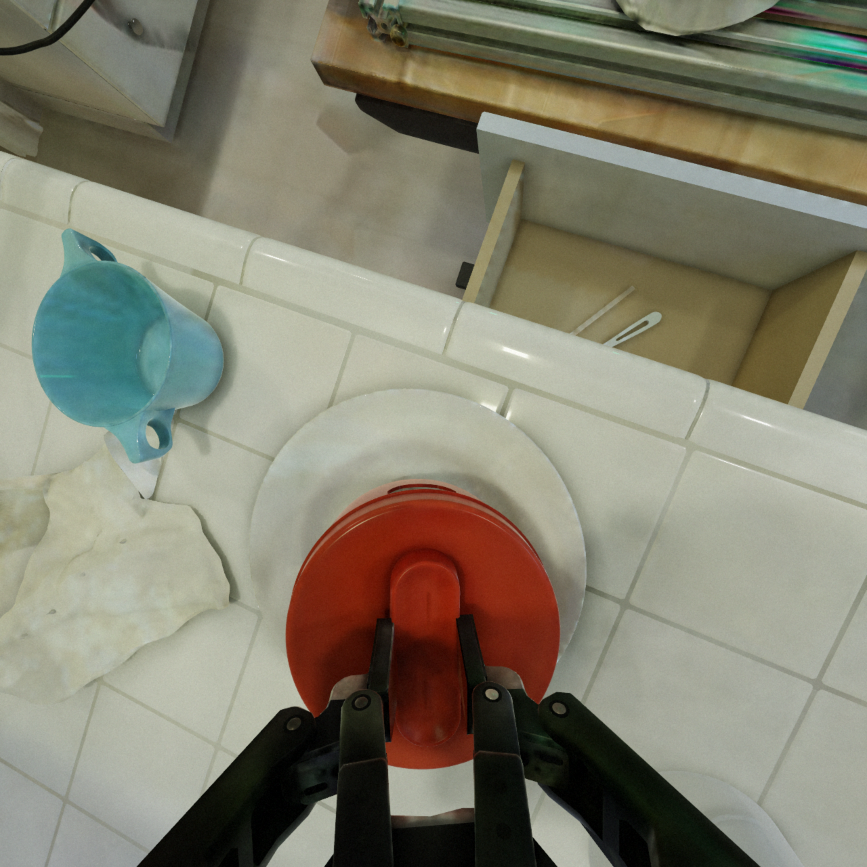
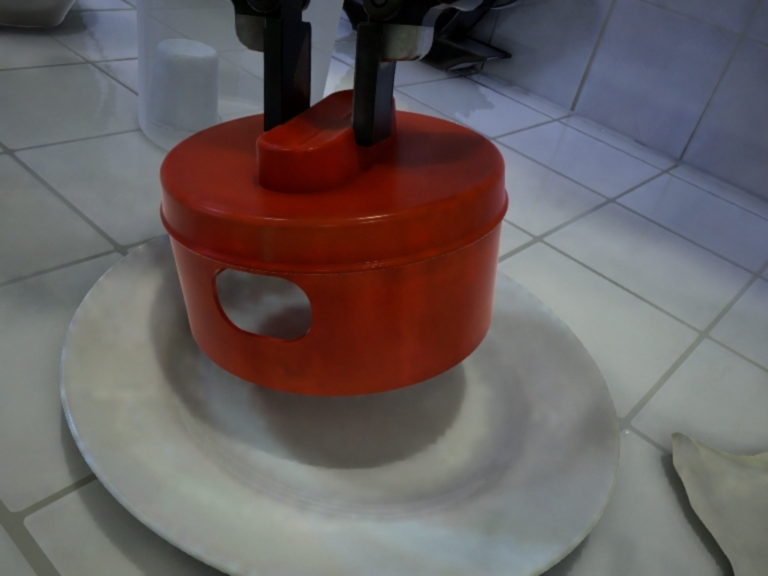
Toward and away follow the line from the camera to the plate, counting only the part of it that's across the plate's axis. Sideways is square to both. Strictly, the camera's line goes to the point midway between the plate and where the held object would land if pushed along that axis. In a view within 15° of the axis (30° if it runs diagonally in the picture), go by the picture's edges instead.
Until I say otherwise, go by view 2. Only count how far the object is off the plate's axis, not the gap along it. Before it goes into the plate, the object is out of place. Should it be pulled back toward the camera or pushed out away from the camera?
Pulled back
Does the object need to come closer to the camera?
Yes.
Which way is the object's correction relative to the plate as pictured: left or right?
Right
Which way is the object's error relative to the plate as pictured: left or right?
Left
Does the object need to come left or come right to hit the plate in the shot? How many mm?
Right, 7.5 mm
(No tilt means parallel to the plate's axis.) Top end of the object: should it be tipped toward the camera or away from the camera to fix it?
toward
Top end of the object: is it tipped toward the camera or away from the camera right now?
away
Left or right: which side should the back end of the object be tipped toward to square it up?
Right
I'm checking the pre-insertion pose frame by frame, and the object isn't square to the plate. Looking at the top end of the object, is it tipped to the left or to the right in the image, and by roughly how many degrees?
To the left, about 14°
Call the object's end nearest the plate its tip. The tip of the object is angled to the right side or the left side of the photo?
It is angled to the right side.
